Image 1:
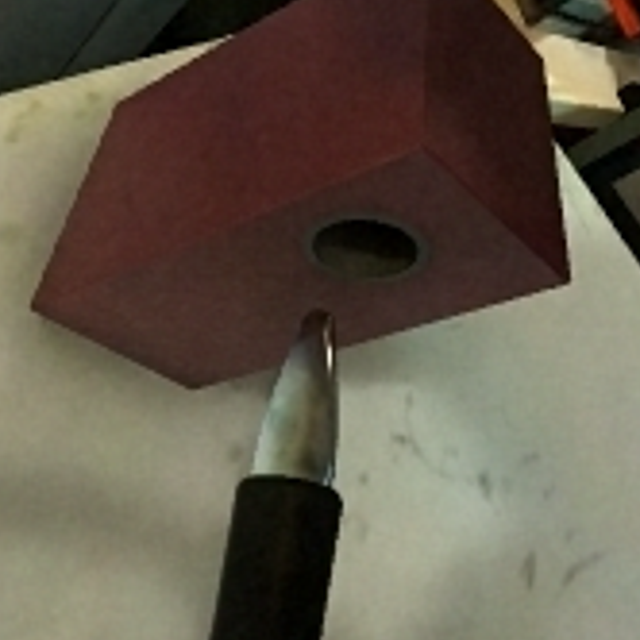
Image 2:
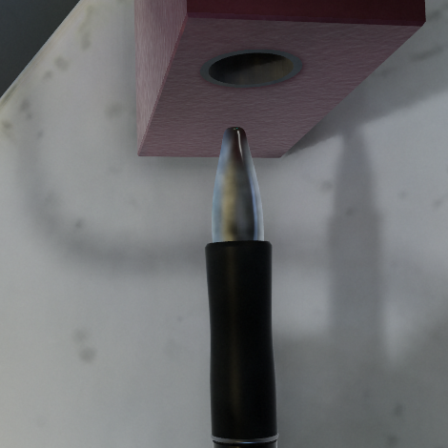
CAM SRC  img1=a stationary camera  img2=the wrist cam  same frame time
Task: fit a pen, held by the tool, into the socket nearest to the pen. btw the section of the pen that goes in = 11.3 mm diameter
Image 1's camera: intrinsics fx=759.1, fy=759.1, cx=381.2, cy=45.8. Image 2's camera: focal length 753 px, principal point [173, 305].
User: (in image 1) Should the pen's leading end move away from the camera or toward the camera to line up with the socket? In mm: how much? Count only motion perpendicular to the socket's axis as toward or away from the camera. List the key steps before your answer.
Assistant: Image 1: leading end at [320, 313], socket at [365, 250]
Image 2: leading end at [234, 128], socket at [250, 69]
Let g be the gap along the axis, d the offset away from image 1's camera, and s the offset to the right in image 1
s ≈ -4.7 mm
In image 1 it looks 7.9 mm out along the axis: 0.86 g + 0.52 d + 0.01 s = 7.9
In image 2 it looks -3.0 mm across the axis (right is positive): 0.55 d + 0.84 s = -3.0
Solving: g = 8.2 mm, d = 1.7 mm
Answer: Toward, 1.7 mm

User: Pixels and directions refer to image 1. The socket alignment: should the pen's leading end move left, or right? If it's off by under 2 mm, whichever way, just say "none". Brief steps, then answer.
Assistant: Leading end at [320, 313], socket at [365, 250]
Gap along the axis ≈ 8.3 mm
Pushed straight in, it lands at [328, 253]
Its miss has a component of 36.5 px left
Scale that way ≈ 7.75 px/mm
Offset = 36.5 / 7.75 = 4.7 mm
Answer: Right

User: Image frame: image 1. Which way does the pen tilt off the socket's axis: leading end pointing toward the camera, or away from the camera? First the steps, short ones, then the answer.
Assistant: If it were straight, the pen would be seen about 64° from end-on
It's seen about 67° from end-on
Its tail end leans 67 - 64 = 3° away from the camera, so its leading end points toward the camera
Answer: Toward

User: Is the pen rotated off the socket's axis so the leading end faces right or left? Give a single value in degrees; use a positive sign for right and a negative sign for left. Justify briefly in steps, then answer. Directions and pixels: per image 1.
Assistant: Leading end at [320, 313]
30 mm back along its center line: [270, 618]
If it were straight, that would be at [280, 616]
The difference has a component of 10.0 px left
At about 10.62 px/mm, that's 10.0 / 10.62 = 0.9 mm
Its tail end leans asin(0.9 / 30) = 2° that way, so its leading end points right
Answer: 2

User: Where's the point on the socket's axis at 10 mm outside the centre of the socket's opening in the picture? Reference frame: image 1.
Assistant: [358, 324]

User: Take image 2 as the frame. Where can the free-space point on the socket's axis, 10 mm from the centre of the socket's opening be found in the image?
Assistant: [252, 130]

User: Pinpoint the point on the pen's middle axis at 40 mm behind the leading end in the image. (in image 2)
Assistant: [243, 368]

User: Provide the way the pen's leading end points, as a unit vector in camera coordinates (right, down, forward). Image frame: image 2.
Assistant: [-0.04, -1.00, -0.01]

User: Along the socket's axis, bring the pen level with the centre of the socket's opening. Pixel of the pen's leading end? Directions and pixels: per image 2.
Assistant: [232, 79]

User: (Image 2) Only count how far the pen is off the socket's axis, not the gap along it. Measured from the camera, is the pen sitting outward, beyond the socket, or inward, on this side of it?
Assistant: Outward

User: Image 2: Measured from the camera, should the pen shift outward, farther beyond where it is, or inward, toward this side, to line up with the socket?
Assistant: Inward

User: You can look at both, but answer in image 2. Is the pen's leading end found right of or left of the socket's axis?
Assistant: Left
